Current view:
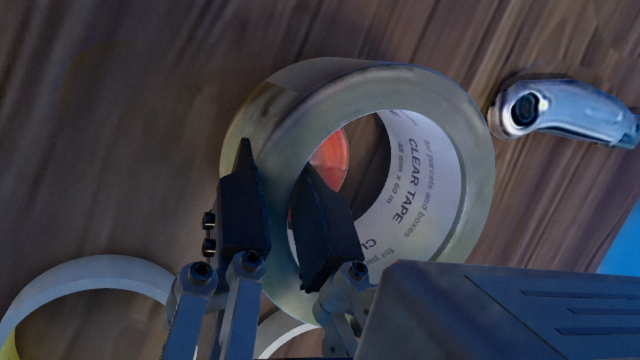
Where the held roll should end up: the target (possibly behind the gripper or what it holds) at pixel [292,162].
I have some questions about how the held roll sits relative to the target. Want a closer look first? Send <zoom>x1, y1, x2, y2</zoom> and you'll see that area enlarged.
<zoom>170, 30, 480, 340</zoom>
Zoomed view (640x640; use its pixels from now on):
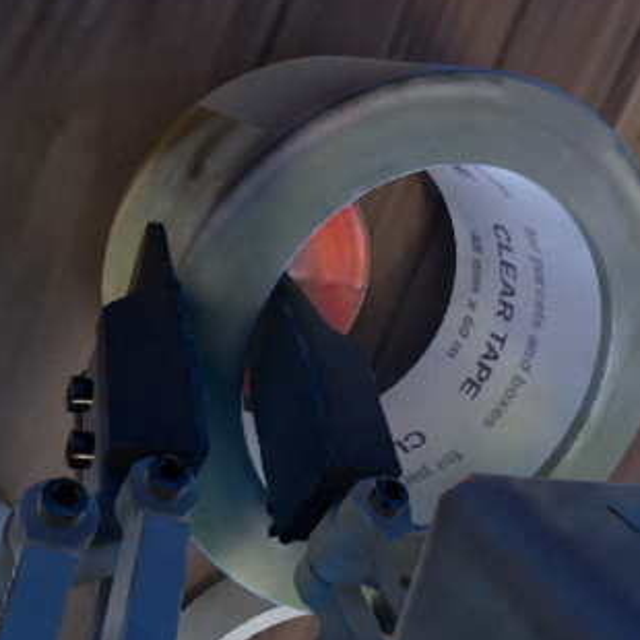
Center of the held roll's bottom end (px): [322, 282]
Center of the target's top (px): [252, 274]
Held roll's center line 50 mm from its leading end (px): [409, 347]
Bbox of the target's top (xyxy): [120, 143, 368, 395]
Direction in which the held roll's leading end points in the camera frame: [-0.36, -0.31, 0.88]
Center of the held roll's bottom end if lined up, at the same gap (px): [255, 276]
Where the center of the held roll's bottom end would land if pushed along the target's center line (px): [319, 279]

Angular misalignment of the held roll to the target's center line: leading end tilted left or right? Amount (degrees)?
0°

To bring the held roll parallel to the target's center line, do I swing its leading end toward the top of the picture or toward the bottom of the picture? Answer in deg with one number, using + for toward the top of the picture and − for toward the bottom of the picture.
-1

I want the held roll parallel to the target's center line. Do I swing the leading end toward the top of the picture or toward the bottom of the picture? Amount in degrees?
Down, 1°

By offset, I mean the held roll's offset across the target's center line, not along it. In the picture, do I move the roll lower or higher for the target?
Move it higher in the picture.

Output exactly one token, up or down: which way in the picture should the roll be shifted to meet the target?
up
